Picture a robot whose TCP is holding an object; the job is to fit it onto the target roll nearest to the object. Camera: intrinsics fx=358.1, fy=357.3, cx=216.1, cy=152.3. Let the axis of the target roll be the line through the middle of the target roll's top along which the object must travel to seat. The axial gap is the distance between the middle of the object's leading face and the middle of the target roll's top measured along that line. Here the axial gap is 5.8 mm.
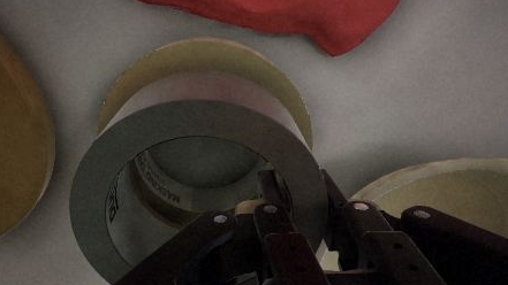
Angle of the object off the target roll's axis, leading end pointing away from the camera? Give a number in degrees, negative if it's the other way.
0

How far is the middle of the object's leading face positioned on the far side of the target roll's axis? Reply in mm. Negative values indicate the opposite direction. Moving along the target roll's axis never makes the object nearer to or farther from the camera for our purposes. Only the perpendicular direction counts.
6.7

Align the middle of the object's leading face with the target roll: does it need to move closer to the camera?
yes

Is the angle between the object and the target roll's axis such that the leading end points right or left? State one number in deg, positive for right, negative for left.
-1

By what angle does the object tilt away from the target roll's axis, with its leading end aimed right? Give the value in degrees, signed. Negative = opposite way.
-1
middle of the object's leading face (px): x=204, y=169
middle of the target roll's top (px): x=204, y=152
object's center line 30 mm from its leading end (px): x=202, y=199
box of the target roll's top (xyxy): [96, 41, 313, 239]
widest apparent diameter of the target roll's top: 217 px
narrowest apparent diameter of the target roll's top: 197 px
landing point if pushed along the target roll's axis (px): x=204, y=164
